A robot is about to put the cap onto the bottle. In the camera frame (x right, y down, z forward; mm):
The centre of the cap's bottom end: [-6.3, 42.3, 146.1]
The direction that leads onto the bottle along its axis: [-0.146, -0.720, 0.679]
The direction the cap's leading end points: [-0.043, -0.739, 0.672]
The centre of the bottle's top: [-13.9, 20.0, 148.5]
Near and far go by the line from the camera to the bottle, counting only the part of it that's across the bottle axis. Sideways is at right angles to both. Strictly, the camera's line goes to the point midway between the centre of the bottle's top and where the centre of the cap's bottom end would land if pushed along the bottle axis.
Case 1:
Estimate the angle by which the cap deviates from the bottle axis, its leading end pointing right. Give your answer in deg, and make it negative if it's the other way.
5.9
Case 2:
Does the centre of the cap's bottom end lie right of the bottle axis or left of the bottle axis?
Right
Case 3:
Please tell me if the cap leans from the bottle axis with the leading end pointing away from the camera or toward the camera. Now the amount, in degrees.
Toward, 1.0 deg
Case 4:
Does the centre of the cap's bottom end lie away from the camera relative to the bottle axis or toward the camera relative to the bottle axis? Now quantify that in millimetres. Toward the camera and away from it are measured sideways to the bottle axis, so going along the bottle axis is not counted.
Away, 14 mm
